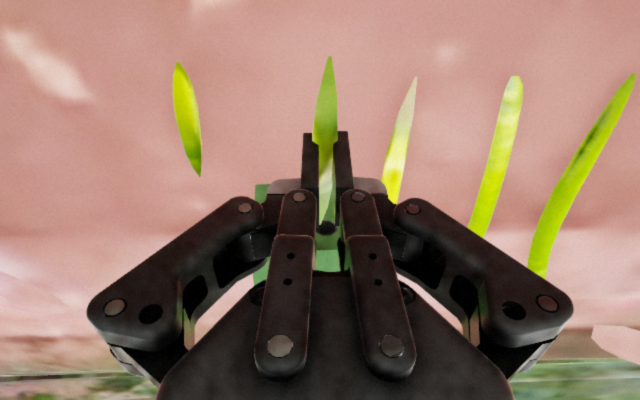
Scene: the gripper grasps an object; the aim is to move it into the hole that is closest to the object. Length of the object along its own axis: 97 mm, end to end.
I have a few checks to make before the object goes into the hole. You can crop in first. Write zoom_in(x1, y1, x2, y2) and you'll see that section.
zoom_in(270, 150, 380, 260)
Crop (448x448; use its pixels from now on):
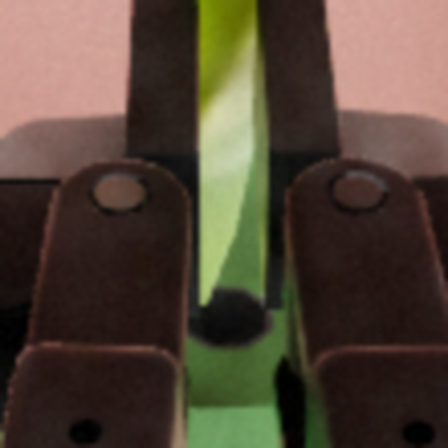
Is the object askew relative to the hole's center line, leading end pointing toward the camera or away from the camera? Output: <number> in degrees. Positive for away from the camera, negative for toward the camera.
13
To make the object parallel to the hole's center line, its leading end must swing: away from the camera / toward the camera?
Toward
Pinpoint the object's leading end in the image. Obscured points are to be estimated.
[201, 303]
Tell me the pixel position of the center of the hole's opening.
[224, 317]
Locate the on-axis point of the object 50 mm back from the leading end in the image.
[217, 22]
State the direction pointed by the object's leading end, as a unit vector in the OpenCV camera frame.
[-0.03, 0.65, 0.76]
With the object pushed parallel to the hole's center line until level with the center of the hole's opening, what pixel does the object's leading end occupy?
[201, 314]
